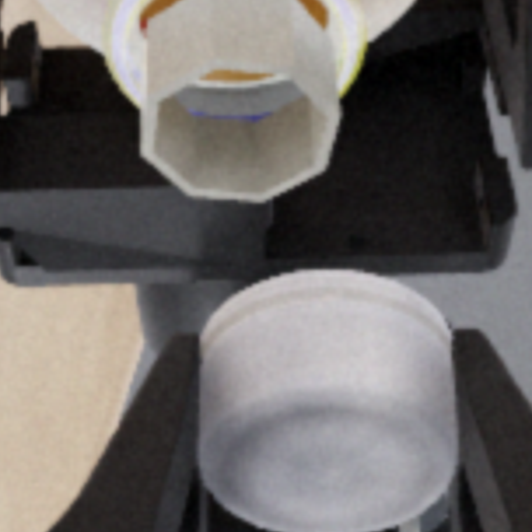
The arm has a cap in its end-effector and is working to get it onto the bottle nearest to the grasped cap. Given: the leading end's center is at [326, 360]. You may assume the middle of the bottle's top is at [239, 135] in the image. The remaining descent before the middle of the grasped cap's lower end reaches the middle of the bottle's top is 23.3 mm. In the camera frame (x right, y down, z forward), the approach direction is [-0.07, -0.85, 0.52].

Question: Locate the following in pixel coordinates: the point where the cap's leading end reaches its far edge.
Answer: [327, 437]

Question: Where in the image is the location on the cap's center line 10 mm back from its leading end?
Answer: [327, 428]

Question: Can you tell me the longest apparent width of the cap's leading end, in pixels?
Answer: 258 px

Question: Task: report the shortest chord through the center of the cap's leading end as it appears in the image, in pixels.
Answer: 168 px

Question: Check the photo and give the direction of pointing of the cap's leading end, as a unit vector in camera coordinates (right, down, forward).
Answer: [-0.01, -0.79, 0.61]

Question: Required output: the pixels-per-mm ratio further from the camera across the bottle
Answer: 6.1

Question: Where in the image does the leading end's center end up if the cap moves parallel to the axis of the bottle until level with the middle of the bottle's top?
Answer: [313, 207]

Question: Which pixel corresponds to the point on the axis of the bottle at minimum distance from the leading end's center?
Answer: [247, 294]

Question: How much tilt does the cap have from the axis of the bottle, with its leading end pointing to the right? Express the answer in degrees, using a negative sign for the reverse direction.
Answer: +3.0

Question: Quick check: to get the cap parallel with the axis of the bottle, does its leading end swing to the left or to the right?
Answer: Left

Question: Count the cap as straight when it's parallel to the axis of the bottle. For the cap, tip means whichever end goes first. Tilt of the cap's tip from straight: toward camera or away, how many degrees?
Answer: Away, 6.5°

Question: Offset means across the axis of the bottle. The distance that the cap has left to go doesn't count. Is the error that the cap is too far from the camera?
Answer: Yes

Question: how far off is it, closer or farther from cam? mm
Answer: farther, 13 mm
